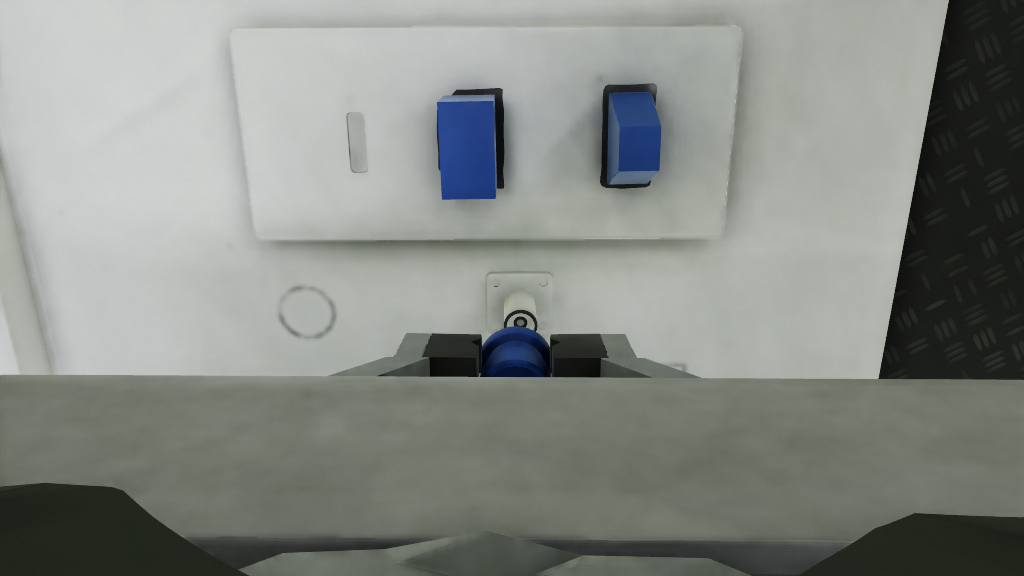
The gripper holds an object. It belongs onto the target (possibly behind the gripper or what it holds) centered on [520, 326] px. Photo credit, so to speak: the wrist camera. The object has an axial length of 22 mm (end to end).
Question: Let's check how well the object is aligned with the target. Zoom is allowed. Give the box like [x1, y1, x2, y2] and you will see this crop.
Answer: [430, 230, 620, 420]
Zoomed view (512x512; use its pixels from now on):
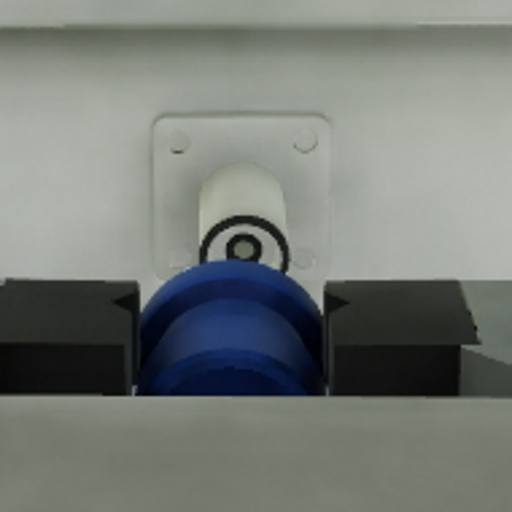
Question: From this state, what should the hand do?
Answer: Shift the object 1.3 mm right and 6.6 mm to the far side. Then push it straight on.
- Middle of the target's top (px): (244, 259)
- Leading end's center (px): (231, 347)
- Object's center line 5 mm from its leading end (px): (231, 376)
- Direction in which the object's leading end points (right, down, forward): [0.01, -0.33, 0.94]
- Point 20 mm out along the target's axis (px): (248, 353)
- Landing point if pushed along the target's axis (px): (227, 193)
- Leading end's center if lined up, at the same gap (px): (251, 425)
